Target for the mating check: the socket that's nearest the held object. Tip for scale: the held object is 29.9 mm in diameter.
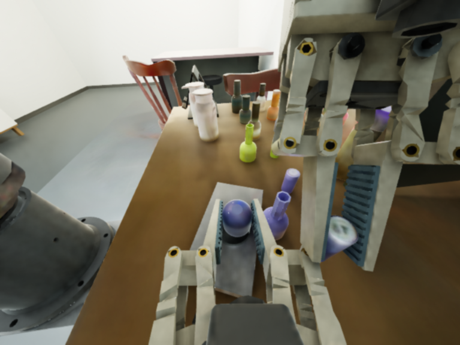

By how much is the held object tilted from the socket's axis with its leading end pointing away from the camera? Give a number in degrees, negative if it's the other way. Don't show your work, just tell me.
4.0
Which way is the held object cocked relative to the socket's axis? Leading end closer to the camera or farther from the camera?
farther
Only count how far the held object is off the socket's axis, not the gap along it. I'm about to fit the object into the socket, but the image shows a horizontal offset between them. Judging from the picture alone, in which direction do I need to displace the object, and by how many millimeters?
Left, 3.9 mm.
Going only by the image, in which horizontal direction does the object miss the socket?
Rightward
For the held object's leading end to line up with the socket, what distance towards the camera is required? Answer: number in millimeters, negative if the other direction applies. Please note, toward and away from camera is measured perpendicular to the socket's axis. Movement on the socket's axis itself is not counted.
3.5
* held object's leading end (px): (237, 223)
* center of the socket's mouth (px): (233, 226)
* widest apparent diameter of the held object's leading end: 27 px
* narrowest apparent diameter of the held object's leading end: 27 px
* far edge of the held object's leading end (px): (236, 210)
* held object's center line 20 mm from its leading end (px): (237, 215)
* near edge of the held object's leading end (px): (237, 237)
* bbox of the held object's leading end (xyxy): [223, 210, 250, 237]
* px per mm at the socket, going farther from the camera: 0.9
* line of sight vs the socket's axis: 24.6°
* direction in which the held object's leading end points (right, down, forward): [0.03, 0.66, 0.75]
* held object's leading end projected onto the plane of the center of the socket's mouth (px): (237, 223)
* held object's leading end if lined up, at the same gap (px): (233, 226)
